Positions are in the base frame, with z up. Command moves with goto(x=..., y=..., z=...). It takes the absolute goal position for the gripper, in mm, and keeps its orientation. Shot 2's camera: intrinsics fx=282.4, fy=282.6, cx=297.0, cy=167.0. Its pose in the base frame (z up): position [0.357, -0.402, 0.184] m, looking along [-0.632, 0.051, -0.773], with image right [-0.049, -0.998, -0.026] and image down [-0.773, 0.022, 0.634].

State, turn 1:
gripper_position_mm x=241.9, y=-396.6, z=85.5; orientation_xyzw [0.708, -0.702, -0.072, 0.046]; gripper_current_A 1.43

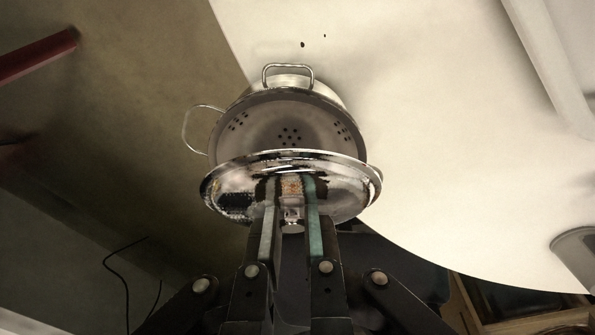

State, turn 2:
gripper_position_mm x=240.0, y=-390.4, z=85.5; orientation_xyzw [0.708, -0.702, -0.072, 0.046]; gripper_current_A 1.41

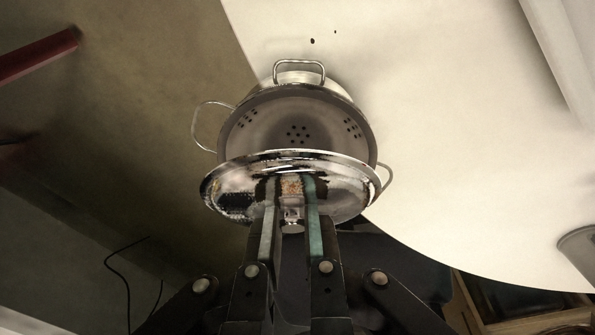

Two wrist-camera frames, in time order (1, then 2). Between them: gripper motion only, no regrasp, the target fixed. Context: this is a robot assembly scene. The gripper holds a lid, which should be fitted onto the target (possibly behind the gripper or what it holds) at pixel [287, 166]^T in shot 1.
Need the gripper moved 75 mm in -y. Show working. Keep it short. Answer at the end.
Now at x=240.0, y=-390.4, z=85.5
Move by x=0.0, y=-75.0, z=0.0
x: 240.0 + 0.0 = 240.0
y: -390.4 - 75.0 = -465.4
z: 85.5 + 0.0 = 85.5
Final answer: goto(x=240.0, y=-465.4, z=85.5)
